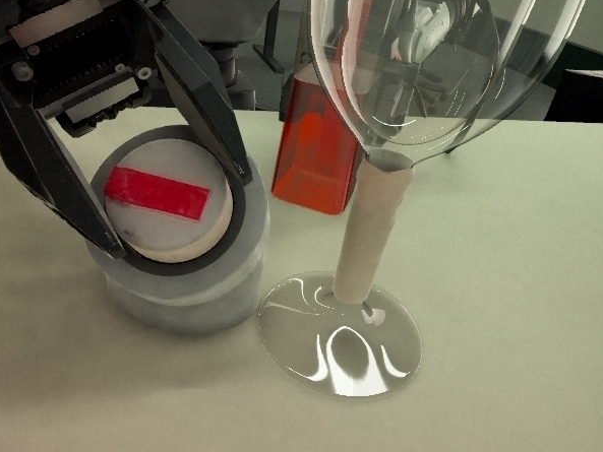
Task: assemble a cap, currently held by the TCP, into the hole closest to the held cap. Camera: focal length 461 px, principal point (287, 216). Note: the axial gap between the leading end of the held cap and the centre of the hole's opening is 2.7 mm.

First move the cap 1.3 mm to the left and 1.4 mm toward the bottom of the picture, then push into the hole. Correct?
Not yet. That move goes the wrong way. Move the cap 1.3 mm to the left and 1.4 mm toward the top of the picture. Then guide it straight in.
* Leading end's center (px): (175, 207)
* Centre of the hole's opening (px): (174, 205)
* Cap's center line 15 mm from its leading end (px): (165, 191)
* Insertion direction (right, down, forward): [0.02, 0.31, 0.95]
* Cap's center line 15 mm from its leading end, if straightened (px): (164, 191)
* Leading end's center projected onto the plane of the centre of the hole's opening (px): (177, 209)
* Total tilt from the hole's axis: 1°
